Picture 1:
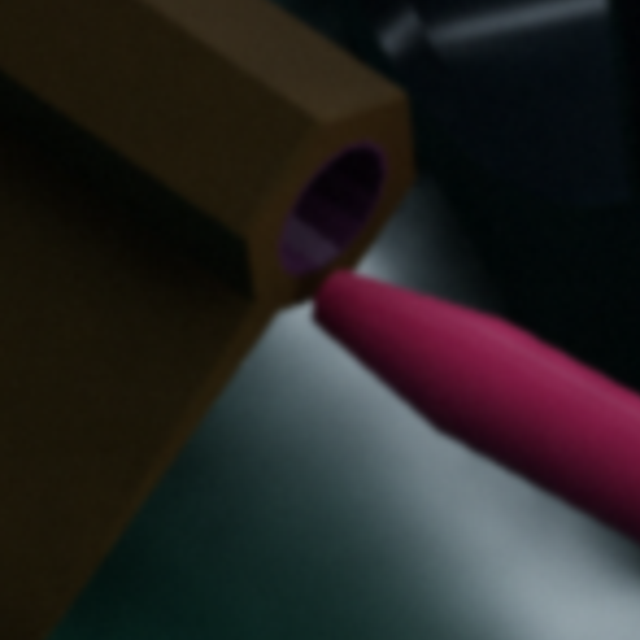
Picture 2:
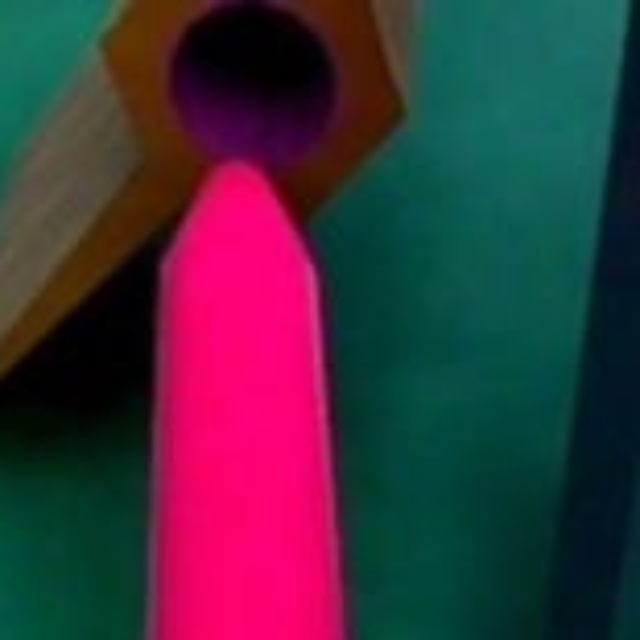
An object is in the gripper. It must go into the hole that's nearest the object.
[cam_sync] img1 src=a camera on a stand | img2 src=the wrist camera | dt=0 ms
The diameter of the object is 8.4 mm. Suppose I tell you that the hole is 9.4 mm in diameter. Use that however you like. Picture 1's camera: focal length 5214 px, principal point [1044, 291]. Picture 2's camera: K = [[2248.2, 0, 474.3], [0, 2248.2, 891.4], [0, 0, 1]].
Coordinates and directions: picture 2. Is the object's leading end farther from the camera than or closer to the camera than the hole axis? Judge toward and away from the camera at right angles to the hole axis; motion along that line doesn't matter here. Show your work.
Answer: Picture 2: leading end at [235, 194], hole at [252, 84]
Picture 1: leading end at [329, 296], hole at [333, 208]
Let g be the gap along the axis, d the offset away from picture 2's camera, and s the offset to the right in picture 2
s ≈ 0.3 mm
In picture 2 it looks 6.0 mm out along the axis: 0.4 g + 0.92 d = 6.0
In picture 1 it looks 3.1 mm out along the axis: 0.89 g + 0.24 d + 0.39 s = 3.1
Solving: g = 1.8 mm, d = 5.7 mm
Answer: farther
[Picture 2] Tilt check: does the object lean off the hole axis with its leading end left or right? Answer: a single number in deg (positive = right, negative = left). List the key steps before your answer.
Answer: Leading end at [235, 194]
30 mm back along its center line: [241, 464]
If it were straight, that would be at [178, 476]
The difference has a component of 59.3 px right
At about 21.35 px/mm, that's 59.3 / 21.35 = 2.8 mm
Its back end leans asin(2.8 / 30) = 5° that way, so its leading end points left
Answer: -5
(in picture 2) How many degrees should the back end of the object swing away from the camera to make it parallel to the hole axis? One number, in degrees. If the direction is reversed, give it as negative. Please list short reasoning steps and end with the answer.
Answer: Leading end at [235, 194]
30 mm back along its center line: [241, 464]
If it were straight, that would be at [178, 476]
The difference has a component of 24.5 px closer to the camera
At about 17.99 px/mm, that's 24.5 / 17.99 = 1.4 mm
Its back end leans asin(1.4 / 30) = 3° that way, so its leading end points farther from the camera
Answer: 3
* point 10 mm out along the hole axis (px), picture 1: [448, 288]
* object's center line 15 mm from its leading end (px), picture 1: [518, 402]
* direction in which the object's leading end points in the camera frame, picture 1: [-0.84, -0.45, 0.29]
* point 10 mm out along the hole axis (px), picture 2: [236, 162]
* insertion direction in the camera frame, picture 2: [0.01, -0.67, 0.74]
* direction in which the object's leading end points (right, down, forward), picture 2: [-0.09, -0.66, 0.75]
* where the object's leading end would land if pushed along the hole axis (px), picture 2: [238, 181]
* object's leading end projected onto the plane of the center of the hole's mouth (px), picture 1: [310, 283]
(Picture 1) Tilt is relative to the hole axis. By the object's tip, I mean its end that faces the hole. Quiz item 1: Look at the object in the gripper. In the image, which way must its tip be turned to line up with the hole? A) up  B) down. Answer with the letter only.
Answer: A
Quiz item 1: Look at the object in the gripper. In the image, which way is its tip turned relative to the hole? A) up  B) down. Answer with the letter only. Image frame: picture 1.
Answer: B
